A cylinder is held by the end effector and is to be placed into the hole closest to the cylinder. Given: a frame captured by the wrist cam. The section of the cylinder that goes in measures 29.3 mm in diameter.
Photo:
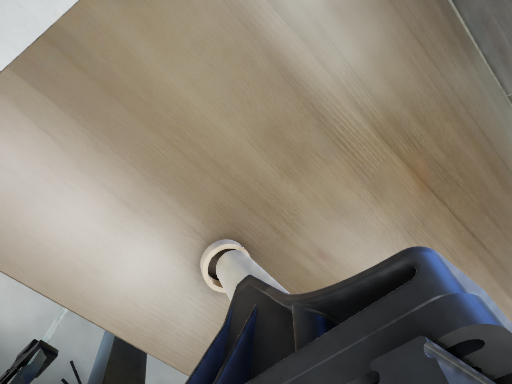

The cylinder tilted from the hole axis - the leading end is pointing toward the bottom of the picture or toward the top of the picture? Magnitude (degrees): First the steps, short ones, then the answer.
Leading end at [233, 267]
20 mm back along its center line: [240, 275]
If it were straight, that would be at [240, 277]
The difference has a component of 1.1 px toward the top of the picture
At about 1.31 px/mm, that's 1.1 / 1.31 = 0.8 mm
Its rear end leans asin(0.8 / 20) = 2° that way, so its leading end points toward the bottom of the picture
So: down, 2°
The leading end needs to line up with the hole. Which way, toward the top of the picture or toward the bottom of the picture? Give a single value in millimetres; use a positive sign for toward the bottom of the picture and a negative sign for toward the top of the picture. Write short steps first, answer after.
Leading end at [233, 267], hole at [228, 268]
Gap along the axis ≈ 1.1 mm
Pushed straight in, it lands at [233, 267]
Its miss has a component of 0.5 px toward the top of the picture
Scale that way ≈ 1.2 px/mm
Offset = 0.5 / 1.2 = 0.4 mm
So: 0.4
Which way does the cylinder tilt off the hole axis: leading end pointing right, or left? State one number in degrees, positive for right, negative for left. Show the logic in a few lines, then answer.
Leading end at [233, 267]
20 mm back along its center line: [240, 275]
If it were straight, that would be at [240, 277]
The difference has a component of 0.4 px left
At about 1.32 px/mm, that's 0.4 / 1.32 = 0.3 mm
Its rear end leans asin(0.3 / 20) = 1° that way, so its leading end points right
So: 1
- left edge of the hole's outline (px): [207, 270]
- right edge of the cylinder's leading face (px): [251, 265]
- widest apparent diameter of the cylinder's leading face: 37 px
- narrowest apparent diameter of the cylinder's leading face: 34 px
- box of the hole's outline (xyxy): [208, 248, 247, 287]
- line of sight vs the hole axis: 24°
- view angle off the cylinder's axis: 22°
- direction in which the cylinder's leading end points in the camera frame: [-0.31, -0.04, 0.95]
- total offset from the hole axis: 4.4 mm
